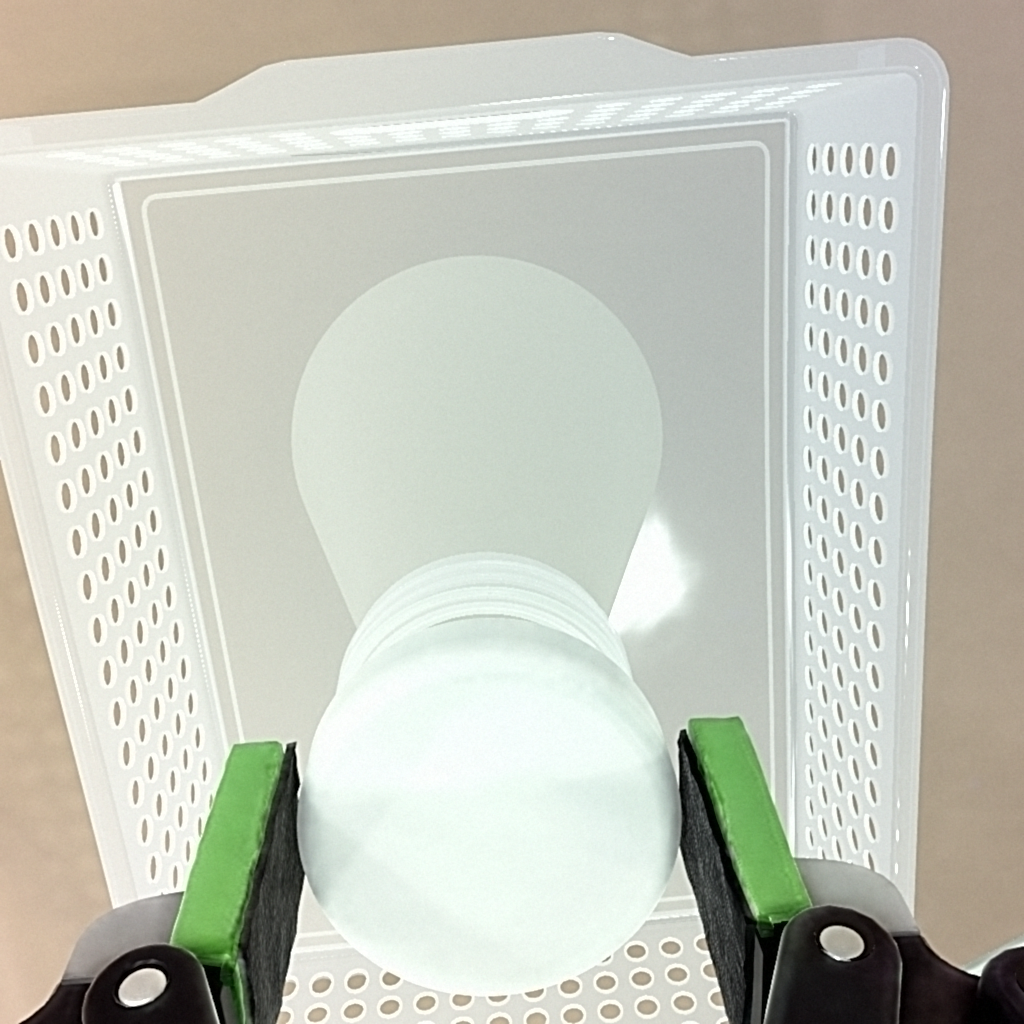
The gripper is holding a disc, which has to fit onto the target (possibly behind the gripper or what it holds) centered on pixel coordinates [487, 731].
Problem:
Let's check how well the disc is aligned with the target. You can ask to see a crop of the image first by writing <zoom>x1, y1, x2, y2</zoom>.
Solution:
<zoom>210, 470, 750, 1010</zoom>
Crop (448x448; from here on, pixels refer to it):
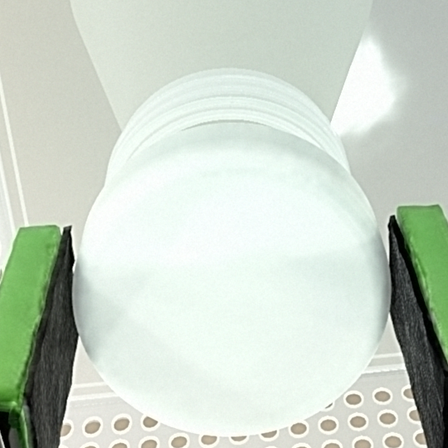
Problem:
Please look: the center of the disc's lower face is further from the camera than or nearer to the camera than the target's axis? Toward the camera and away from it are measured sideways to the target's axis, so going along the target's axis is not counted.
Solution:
further
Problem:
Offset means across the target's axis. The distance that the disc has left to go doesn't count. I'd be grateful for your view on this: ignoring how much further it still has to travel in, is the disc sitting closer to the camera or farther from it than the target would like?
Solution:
farther
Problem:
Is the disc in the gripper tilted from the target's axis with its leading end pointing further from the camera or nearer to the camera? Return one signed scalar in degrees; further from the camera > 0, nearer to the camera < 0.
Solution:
+4
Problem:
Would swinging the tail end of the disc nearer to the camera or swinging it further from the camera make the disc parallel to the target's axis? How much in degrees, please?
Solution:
4° further
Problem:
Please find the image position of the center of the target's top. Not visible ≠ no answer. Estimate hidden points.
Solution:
[229, 217]
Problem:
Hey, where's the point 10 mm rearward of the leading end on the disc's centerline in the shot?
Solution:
[232, 291]
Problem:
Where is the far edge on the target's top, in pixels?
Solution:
[233, 325]
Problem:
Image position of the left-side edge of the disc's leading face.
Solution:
[81, 266]
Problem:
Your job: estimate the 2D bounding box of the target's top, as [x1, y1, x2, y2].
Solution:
[101, 99, 355, 324]
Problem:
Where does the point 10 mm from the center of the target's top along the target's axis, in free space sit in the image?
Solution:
[230, 247]
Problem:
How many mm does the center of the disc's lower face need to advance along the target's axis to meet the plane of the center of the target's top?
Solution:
4 mm
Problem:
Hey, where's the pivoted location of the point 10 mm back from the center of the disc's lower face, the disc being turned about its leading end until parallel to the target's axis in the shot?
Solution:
[232, 294]
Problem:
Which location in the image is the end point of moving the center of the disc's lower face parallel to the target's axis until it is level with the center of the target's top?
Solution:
[231, 249]
